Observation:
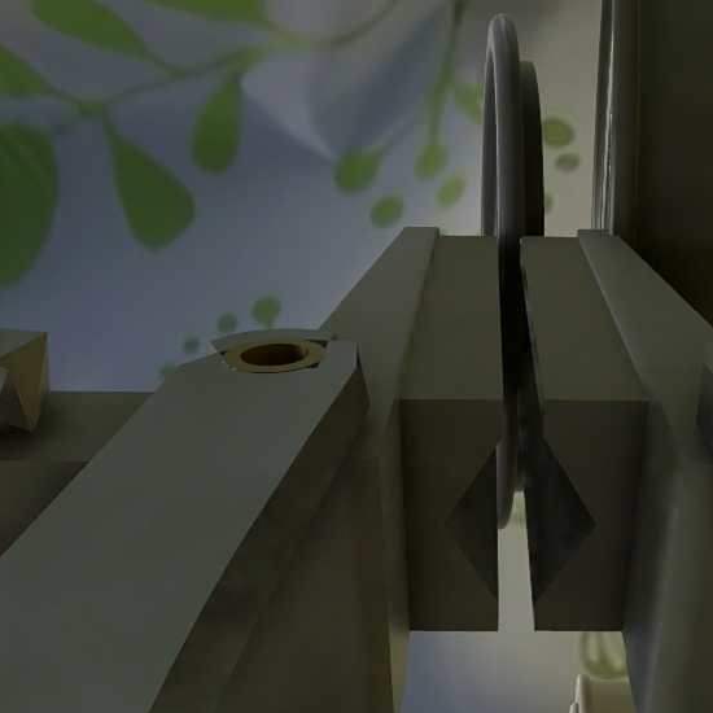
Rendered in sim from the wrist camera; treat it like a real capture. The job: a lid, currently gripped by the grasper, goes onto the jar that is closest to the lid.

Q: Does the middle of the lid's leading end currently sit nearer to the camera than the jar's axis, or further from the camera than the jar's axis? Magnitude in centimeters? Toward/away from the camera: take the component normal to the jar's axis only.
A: Unclear from this view: somewhere between 2.90 cm nearer and 0.20 cm nearer. A closer look or another angle would help.
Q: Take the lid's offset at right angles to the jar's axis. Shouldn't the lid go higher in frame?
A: Yes
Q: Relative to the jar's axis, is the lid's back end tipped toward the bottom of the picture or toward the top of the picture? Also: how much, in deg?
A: 0°
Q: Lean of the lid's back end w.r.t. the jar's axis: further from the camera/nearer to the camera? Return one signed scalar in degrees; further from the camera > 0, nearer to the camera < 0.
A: -8
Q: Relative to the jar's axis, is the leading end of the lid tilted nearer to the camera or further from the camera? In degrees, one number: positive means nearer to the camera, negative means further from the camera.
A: -8
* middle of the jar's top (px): (596, 251)
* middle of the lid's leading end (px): (522, 288)
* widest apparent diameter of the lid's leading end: 429 px
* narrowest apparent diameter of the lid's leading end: 35 px
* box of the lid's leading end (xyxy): [509, 61, 544, 490]
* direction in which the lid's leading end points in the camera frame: [1.00, 0.00, 0.05]
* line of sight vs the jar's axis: 88°
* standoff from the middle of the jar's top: 1.33 cm
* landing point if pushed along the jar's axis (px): (596, 289)
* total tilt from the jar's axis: 8°
